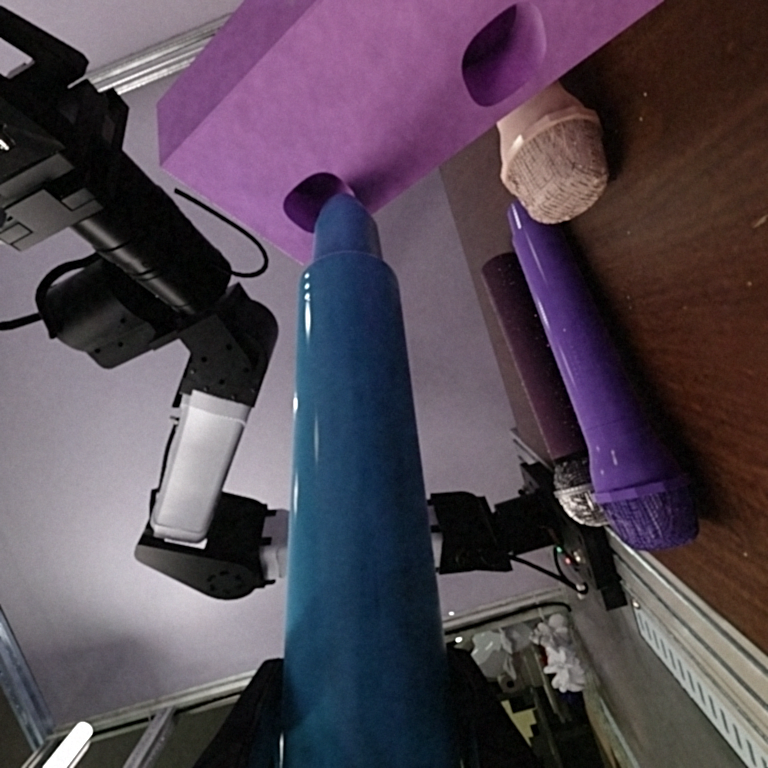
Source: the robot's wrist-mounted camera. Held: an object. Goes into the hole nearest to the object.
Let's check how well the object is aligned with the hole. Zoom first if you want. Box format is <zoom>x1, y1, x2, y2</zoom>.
<zoom>240, 100, 490, 350</zoom>
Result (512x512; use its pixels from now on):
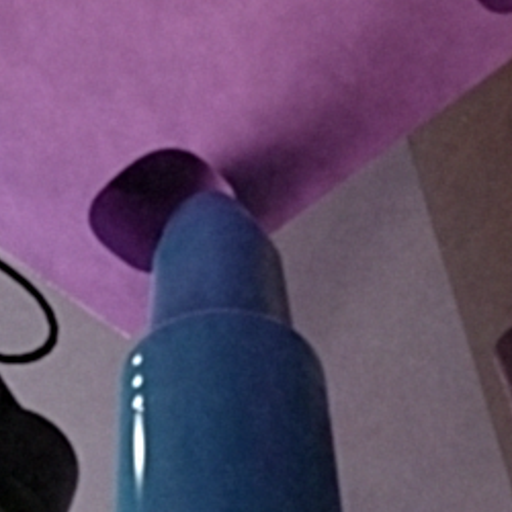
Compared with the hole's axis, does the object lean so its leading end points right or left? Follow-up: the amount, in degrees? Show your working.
Leading end at [217, 230]
50 mm back along its center line: [227, 455]
If it were straight, that would be at [288, 458]
The difference has a component of 57.6 px left
At about 6.52 px/mm, that's 57.6 / 6.52 = 8.8 mm
Its tail end leans asin(8.8 / 50) = 10° that way, so its leading end points right
Final answer: right, 10 degrees
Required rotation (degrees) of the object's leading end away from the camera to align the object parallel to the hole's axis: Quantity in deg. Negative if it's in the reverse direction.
-5
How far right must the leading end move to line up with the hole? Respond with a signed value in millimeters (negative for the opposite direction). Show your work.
Leading end at [217, 230], hole at [164, 215]
Gap along the axis ≈ 3.8 mm
Pushed straight in, it lands at [212, 215]
Its miss has a component of 46.1 px right
Scale that way ≈ 5.57 px/mm
Offset = 46.1 / 5.57 = 8.3 mm
Final answer: -8.3
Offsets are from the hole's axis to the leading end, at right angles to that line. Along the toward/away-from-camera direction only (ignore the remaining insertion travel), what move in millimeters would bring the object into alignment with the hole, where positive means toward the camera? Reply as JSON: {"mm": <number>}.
{"mm": 3.0}
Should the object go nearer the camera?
Yes
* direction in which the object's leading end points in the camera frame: [-0.07, -0.88, 0.47]
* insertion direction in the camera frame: [-0.26, -0.88, 0.41]
